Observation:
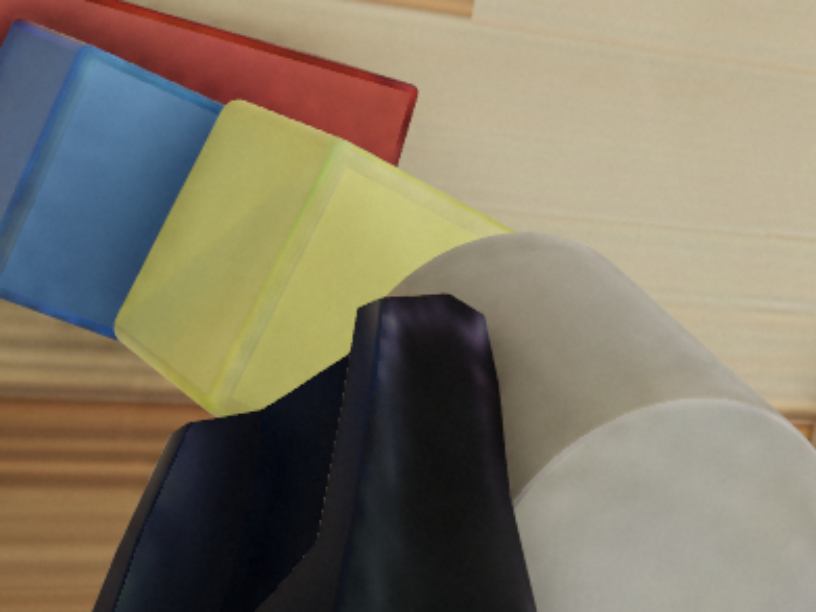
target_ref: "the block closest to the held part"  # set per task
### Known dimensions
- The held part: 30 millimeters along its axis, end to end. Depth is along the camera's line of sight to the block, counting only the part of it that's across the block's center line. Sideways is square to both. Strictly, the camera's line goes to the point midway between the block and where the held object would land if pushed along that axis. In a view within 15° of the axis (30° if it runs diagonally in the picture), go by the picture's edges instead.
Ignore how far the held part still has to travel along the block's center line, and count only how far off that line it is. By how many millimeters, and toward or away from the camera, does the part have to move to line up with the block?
8 mm away from the camera.
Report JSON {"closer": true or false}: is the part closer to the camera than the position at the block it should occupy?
{"closer": true}
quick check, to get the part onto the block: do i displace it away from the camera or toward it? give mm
away from the camera, 8 mm
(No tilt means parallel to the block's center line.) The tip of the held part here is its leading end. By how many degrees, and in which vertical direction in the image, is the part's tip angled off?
11.7° up
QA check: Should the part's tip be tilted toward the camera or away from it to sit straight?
The tip should be tilted 1.7° toward the camera.
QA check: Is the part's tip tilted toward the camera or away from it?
The tip is tilted 1.7° away from the camera.
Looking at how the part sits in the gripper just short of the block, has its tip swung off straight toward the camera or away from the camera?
Its tip has swung 1.7° away from the camera.
